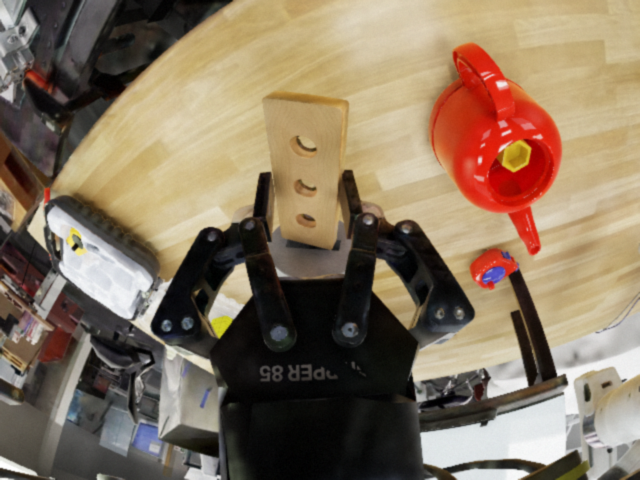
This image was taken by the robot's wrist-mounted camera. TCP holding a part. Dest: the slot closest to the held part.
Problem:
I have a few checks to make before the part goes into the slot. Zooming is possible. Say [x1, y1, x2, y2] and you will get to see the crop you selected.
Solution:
[150, 50, 440, 340]
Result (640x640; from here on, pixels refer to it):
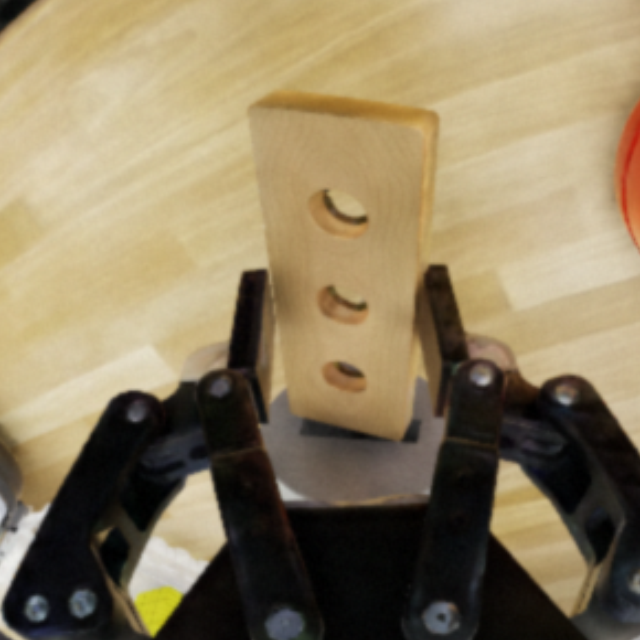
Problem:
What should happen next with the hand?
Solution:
Swing the part's tail end 8 degrees away from the viewer, pivoting on its leading end. Turn it 11 degrees anticlockwise, as seen from its tail end. Move the part 3 mm to the right. Then push it straight in.
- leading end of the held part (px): (351, 420)
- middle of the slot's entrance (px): (360, 427)
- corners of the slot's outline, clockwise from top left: (304, 412), (420, 420), (419, 443), (299, 435)
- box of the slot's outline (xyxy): [299, 412, 420, 443]
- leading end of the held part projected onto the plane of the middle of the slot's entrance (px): (351, 428)
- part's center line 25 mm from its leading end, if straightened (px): (350, 365)
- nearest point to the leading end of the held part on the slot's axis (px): (360, 419)
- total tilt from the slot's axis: 8 degrees
